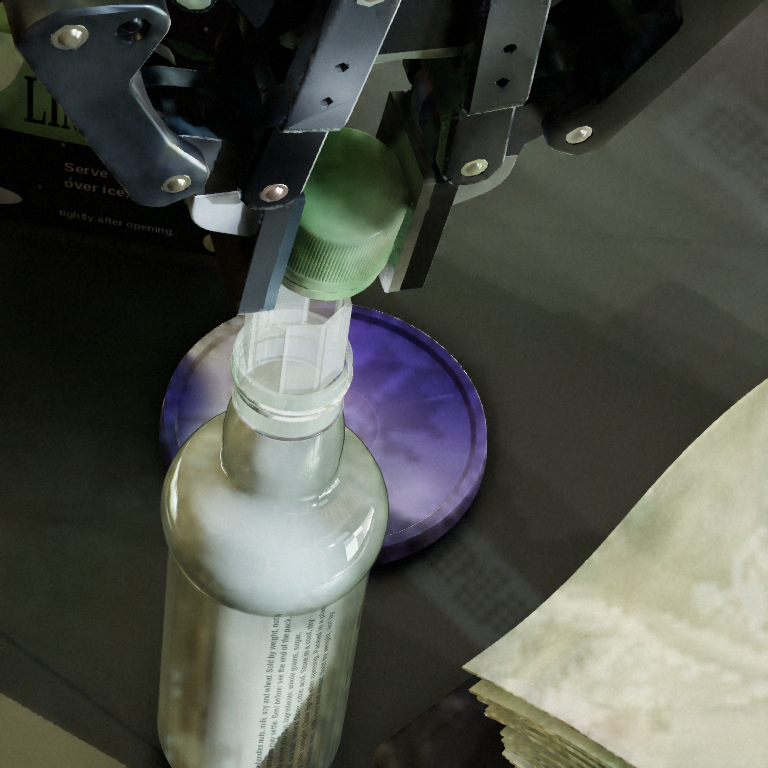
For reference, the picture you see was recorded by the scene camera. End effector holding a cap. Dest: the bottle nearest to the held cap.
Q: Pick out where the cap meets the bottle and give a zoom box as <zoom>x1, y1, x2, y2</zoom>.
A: <zoom>170, 50, 510, 390</zoom>
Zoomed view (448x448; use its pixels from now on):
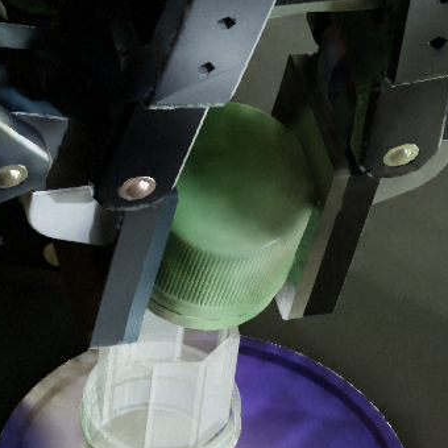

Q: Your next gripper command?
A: Swing the cap's top 7° to the left and 13° further from the camera, pivoting on its leading end. Move the cap 2.8 mm to the left. Then push it straight on.

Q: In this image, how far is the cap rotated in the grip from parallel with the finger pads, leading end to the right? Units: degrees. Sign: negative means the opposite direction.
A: 0

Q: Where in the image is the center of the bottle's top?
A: (171, 320)

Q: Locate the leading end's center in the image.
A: (198, 254)

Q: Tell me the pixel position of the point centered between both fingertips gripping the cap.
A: (189, 277)

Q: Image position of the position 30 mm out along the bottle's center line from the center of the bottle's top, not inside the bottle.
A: (188, 176)

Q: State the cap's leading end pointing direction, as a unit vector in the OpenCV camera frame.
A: [-0.21, 0.44, 0.87]

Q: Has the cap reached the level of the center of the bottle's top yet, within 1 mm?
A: No

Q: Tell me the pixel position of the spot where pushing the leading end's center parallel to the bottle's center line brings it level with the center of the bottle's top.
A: (191, 315)

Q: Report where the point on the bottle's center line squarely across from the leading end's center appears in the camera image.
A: (178, 260)

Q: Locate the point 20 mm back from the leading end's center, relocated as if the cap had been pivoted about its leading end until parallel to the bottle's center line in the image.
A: (211, 156)
